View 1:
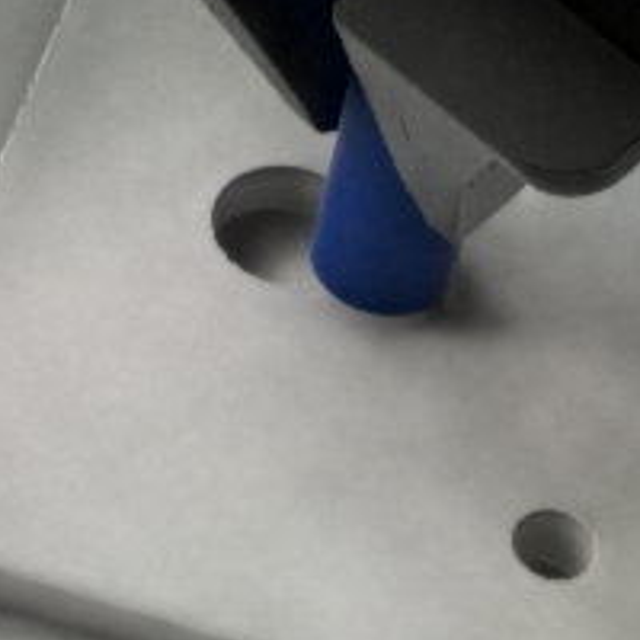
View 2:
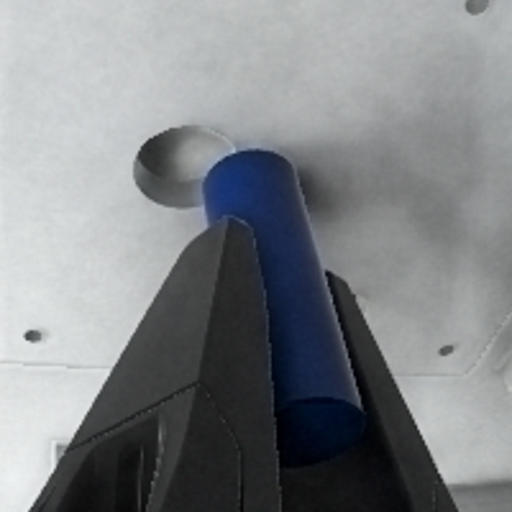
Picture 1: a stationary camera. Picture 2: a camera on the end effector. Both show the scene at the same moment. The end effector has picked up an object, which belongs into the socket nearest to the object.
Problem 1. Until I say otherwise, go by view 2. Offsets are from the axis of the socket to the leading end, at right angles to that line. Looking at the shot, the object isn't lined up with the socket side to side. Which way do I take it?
Left
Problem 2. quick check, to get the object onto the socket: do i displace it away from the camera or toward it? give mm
toward the camera, 5 mm
